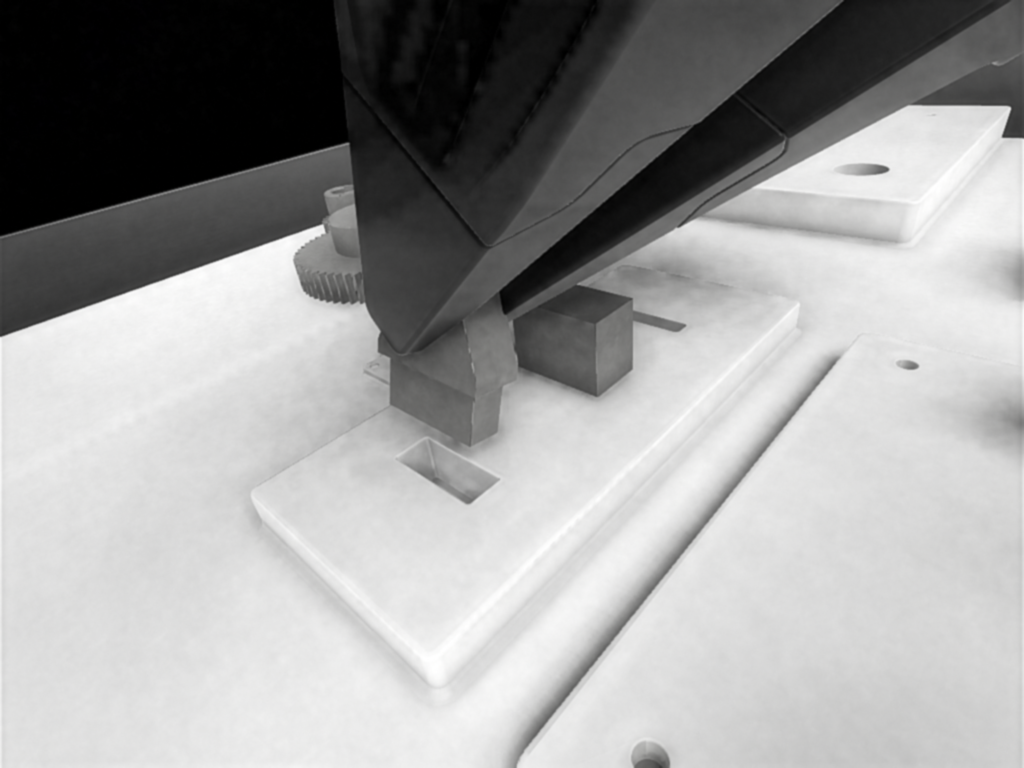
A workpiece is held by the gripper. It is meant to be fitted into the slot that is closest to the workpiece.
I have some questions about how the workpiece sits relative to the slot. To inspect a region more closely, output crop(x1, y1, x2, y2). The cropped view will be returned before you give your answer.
crop(320, 230, 620, 530)
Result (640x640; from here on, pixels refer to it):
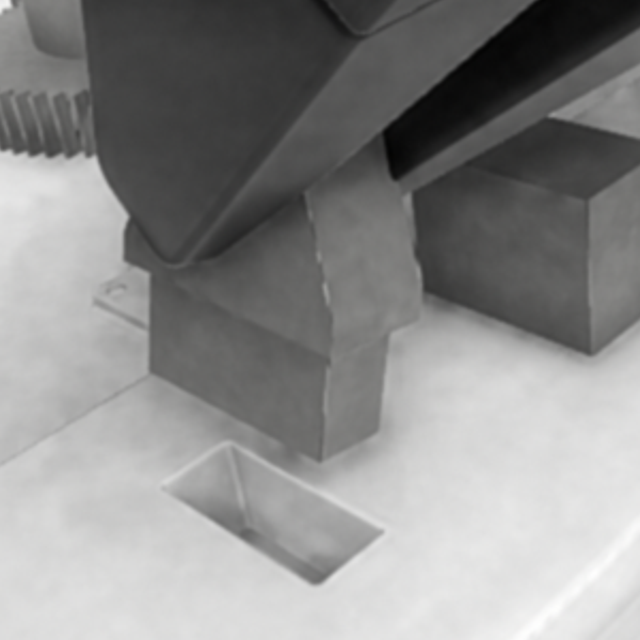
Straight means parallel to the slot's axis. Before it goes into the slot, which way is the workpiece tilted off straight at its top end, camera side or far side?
Far side
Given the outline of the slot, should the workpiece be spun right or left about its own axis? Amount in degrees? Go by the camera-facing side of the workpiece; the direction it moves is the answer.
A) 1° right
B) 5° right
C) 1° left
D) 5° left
D
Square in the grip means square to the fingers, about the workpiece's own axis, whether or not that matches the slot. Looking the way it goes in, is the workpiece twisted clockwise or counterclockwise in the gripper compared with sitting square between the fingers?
It's twisted counterclockwise in the gripper.
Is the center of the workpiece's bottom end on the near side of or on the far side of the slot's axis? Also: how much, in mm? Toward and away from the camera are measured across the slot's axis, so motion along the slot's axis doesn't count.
far side, 1.1 mm
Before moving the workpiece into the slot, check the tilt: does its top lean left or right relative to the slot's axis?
right
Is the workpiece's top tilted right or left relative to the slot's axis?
right
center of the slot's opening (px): [267, 506]
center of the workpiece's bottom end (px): [260, 400]
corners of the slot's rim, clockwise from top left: [158, 485], [227, 439], [386, 529], [316, 586]
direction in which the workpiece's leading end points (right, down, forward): [-0.11, 0.90, 0.42]
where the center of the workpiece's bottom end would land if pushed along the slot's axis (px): [281, 494]
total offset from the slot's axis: 1.6 mm
